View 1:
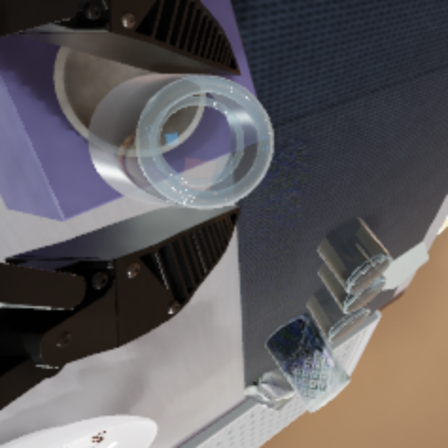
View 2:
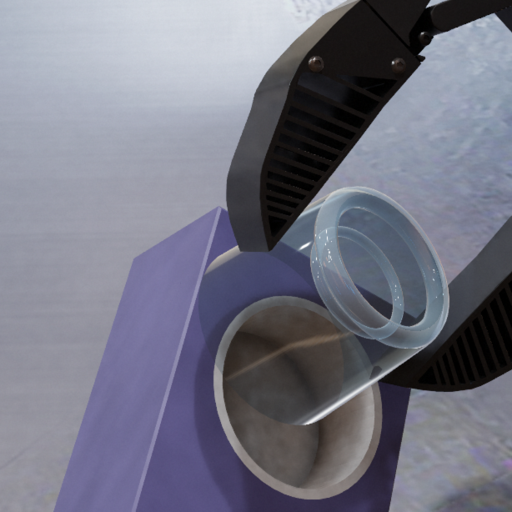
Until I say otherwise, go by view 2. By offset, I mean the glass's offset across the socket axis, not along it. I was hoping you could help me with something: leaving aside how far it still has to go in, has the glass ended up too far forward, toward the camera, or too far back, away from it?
forward
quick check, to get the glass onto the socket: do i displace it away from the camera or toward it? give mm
away from the camera, 11.7 mm
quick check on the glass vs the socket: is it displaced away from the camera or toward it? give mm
toward the camera, 11.7 mm
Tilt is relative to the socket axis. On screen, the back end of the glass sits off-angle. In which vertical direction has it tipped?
Up
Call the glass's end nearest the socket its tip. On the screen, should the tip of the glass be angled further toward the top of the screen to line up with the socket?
Yes
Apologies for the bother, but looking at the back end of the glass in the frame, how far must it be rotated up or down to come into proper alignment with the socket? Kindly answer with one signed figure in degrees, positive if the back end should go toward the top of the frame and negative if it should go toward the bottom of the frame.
-6°
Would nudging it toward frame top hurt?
Yes
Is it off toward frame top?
Yes
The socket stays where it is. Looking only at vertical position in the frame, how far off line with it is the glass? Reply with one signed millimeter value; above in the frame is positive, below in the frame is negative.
+17.6 mm
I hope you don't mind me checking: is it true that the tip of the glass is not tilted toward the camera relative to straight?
No
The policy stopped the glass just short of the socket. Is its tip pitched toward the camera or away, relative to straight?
Its tip is pitched toward the camera.
